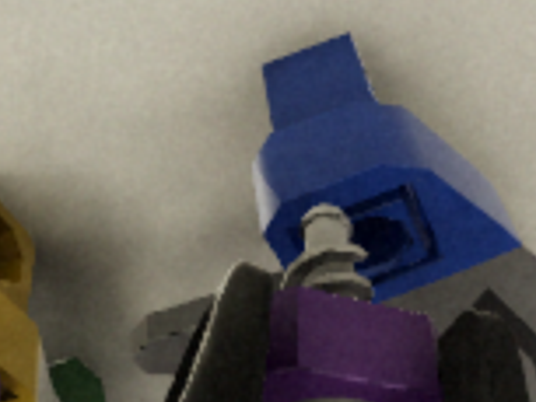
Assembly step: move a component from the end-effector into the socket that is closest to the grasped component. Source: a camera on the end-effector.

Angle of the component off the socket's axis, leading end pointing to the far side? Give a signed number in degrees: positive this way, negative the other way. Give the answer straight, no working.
4
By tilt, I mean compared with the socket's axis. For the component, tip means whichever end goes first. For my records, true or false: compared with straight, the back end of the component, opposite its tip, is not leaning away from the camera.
True
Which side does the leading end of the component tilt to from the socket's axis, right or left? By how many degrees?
right, 8°
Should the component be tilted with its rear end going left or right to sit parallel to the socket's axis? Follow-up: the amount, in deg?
right, 8°
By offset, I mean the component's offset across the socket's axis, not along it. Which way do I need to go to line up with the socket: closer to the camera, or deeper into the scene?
Deeper into the scene.
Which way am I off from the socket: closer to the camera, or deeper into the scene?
Closer to the camera.
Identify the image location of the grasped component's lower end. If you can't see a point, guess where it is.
(325, 216)
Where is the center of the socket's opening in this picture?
(369, 246)
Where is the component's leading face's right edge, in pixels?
(348, 213)
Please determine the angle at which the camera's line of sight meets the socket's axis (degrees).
49°
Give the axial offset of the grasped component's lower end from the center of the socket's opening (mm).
7 mm
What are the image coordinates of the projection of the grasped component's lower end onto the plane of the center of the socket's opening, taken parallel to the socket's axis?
(316, 181)
